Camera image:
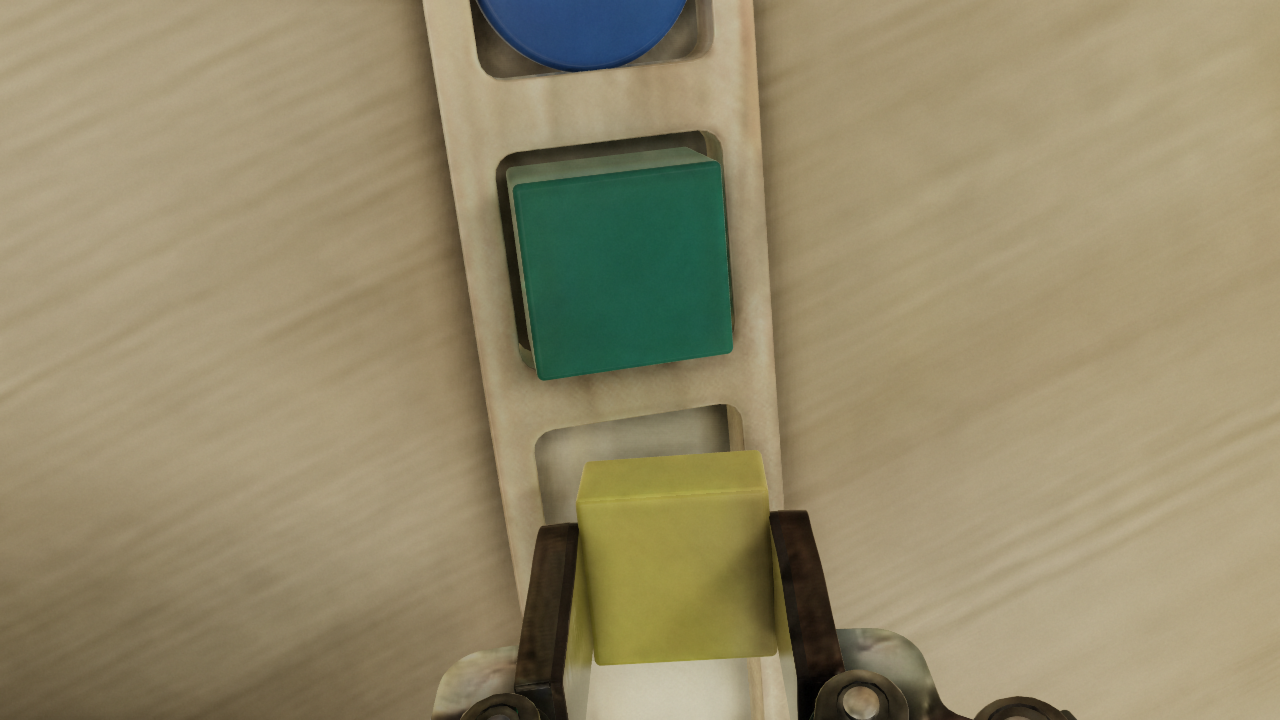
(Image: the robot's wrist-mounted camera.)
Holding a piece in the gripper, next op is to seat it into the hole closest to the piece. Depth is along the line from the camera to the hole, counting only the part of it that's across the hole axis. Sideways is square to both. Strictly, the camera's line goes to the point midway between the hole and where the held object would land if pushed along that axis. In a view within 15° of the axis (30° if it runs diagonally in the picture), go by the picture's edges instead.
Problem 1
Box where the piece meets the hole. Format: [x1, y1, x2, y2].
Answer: [410, 270, 860, 720]
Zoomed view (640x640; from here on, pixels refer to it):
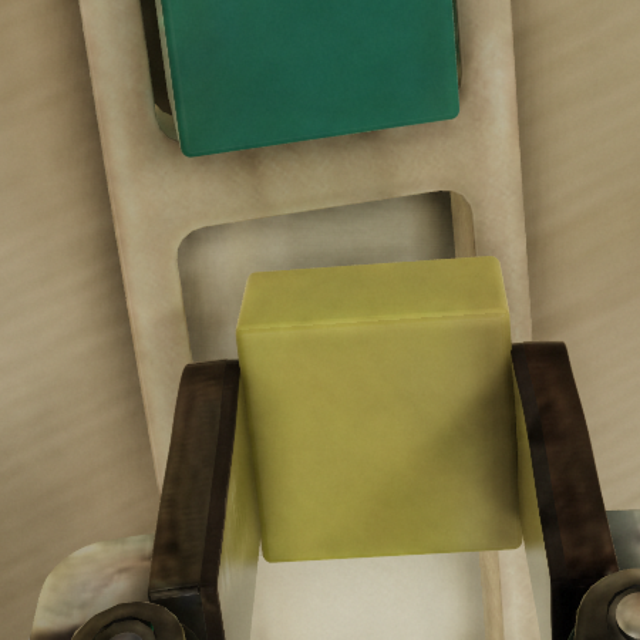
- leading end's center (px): (382, 375)
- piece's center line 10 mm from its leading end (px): (382, 414)
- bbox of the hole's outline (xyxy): [172, 184, 490, 493]
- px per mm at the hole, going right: 7.4
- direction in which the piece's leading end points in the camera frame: [0.04, -0.31, 0.95]
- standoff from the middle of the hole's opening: 10 mm
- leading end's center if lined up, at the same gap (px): (352, 376)
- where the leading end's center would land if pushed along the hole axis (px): (366, 340)
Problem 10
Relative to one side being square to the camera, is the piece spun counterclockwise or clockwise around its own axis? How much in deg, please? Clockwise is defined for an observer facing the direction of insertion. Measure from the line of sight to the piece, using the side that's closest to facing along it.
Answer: counterclockwise, 5°
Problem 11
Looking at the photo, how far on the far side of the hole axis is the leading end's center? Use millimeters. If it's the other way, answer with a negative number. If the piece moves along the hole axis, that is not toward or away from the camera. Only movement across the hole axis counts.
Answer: +2
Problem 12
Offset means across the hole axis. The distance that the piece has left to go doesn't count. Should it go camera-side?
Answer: Yes.
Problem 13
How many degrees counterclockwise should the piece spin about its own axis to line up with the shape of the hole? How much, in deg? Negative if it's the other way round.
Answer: +1
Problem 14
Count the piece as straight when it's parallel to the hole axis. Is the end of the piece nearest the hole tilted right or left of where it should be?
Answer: right
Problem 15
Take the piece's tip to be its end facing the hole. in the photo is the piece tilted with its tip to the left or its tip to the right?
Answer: right
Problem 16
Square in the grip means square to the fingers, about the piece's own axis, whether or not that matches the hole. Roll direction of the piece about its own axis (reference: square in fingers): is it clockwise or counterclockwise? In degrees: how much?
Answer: 0°
